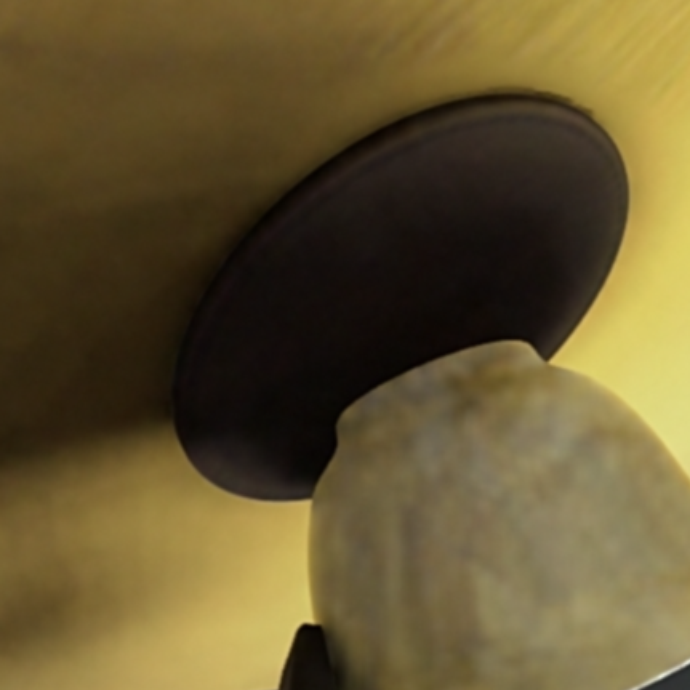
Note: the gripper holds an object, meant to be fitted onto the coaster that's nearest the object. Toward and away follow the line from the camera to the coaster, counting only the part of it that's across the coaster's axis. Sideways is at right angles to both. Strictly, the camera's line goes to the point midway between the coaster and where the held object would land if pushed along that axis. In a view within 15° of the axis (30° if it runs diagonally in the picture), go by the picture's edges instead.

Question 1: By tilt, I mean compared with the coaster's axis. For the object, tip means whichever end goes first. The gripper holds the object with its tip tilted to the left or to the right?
The tip is tilted to the right.
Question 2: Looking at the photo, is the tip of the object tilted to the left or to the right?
To the right.
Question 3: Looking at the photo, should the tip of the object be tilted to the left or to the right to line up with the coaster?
To the left.
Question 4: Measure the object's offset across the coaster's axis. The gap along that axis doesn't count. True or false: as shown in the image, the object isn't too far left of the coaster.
False
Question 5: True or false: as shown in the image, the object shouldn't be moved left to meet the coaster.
True
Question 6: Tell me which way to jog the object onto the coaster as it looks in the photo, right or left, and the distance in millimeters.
Right, 5.0 millimeters
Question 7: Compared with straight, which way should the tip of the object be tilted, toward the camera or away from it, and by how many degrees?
Away from the camera, 14°
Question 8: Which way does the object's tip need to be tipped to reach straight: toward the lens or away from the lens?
Away from the lens, by 14°.
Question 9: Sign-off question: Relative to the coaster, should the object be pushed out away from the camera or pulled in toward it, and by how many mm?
Out away from the camera, 6.3 mm
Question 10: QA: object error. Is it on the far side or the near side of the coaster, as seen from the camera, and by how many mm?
Near side, 6.3 mm
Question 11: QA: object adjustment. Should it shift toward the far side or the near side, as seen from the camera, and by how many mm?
Far side, 6.3 mm
